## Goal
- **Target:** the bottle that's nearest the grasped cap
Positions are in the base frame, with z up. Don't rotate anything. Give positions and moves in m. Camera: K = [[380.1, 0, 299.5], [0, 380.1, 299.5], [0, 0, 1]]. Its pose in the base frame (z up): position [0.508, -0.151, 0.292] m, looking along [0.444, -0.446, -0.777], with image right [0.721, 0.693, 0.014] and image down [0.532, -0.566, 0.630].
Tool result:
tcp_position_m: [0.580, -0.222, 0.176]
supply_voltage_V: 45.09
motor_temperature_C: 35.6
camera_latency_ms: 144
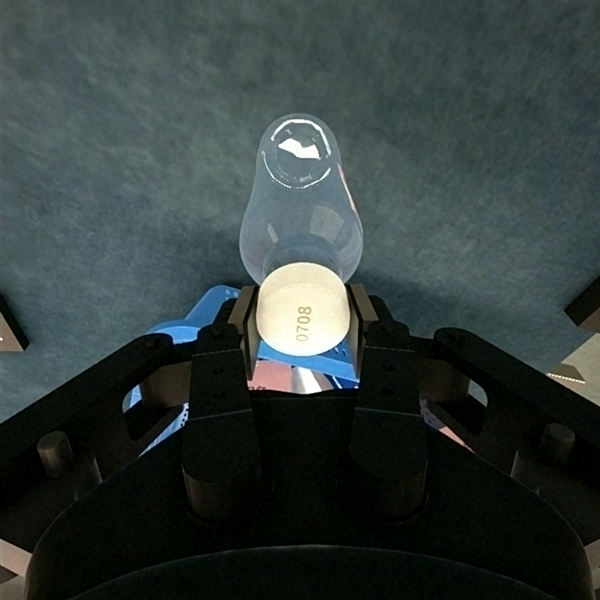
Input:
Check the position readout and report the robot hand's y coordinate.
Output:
-0.222 m
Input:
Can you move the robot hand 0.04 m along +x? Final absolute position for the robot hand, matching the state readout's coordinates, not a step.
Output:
[0.620, -0.222, 0.176]
